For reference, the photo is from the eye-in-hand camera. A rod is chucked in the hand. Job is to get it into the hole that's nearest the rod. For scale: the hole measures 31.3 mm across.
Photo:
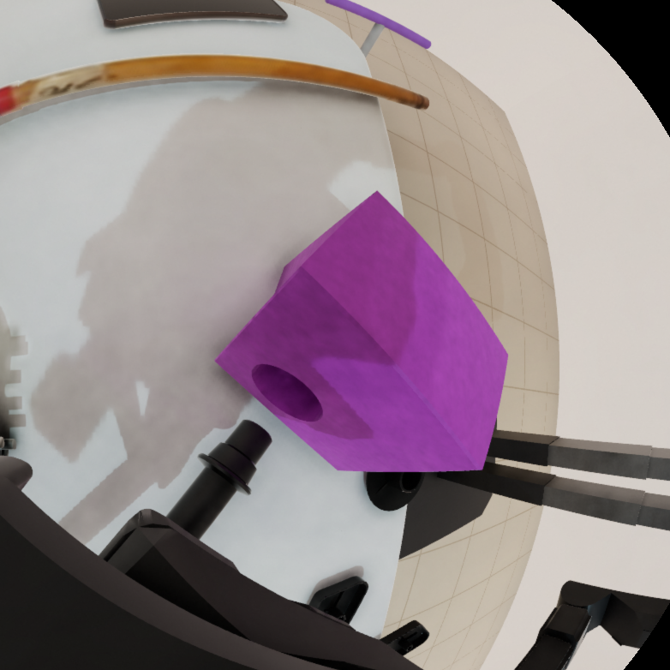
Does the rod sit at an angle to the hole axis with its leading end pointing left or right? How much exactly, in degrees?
0°
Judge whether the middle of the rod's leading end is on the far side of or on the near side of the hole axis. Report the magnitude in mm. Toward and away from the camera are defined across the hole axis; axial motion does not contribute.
17.0 mm to the far side
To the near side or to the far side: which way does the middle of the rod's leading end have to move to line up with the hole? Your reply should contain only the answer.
Near side
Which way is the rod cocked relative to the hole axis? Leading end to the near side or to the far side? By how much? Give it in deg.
0°
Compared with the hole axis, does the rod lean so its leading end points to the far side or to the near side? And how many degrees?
0°
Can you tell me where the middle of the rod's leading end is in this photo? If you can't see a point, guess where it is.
(257, 430)
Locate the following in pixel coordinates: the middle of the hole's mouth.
(285, 394)
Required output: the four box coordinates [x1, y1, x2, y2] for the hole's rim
[251, 364, 322, 421]
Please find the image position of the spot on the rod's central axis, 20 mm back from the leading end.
(228, 469)
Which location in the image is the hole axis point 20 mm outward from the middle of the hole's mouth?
(254, 436)
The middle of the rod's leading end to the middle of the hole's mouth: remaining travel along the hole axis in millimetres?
12.5 mm
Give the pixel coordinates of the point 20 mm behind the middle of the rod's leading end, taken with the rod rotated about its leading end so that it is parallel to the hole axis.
(227, 469)
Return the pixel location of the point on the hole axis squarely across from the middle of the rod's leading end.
(266, 420)
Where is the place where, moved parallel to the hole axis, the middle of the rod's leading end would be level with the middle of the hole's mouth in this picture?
(275, 407)
